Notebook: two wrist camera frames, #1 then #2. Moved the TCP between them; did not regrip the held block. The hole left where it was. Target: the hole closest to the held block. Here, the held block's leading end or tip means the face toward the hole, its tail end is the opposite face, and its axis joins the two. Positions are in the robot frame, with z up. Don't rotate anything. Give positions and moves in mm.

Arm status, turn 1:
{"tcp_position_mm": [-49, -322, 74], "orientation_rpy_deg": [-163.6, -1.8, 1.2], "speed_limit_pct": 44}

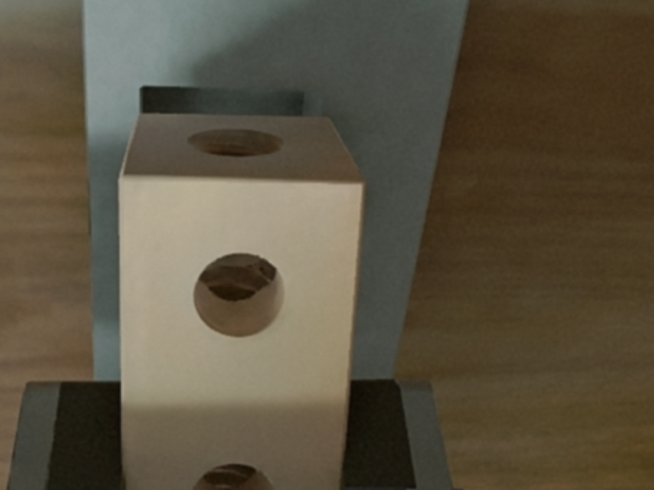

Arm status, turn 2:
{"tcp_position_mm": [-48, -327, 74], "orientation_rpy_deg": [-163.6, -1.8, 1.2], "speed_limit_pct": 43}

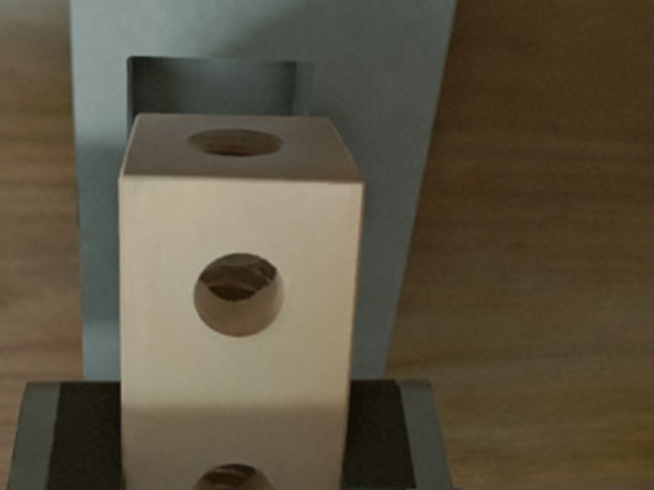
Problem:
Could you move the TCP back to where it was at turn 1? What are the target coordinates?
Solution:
[-49, -322, 74]
